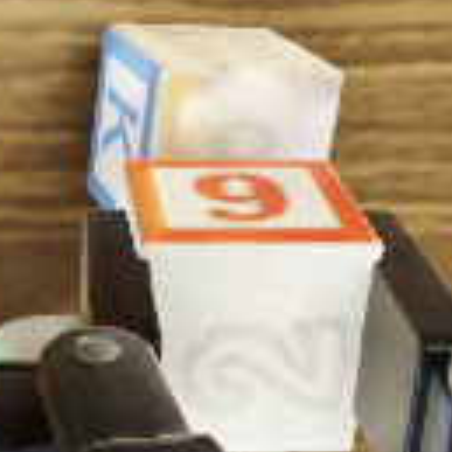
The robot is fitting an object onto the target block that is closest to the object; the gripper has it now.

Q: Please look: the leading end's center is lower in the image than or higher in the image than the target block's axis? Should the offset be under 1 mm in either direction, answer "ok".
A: Lower
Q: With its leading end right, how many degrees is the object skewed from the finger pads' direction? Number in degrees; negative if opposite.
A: 0
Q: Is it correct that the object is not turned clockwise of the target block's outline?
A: Yes
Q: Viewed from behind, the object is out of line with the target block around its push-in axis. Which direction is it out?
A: Counterclockwise
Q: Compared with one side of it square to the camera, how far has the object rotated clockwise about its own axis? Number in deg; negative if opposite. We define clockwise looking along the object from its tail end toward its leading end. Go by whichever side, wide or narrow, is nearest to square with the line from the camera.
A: 22
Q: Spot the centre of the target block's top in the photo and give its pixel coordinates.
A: (240, 164)
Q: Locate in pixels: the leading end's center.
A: (214, 255)
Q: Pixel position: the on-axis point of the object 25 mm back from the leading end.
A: (243, 337)
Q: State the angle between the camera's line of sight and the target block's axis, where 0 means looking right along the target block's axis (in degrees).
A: 29°
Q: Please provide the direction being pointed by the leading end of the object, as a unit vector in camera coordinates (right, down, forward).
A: [-0.03, -0.43, 0.90]
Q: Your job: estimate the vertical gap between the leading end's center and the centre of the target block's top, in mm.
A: 6.5 mm
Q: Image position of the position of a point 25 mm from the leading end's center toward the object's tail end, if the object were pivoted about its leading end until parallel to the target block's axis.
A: (280, 333)
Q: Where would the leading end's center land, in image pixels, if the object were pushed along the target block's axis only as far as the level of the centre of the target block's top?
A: (200, 237)
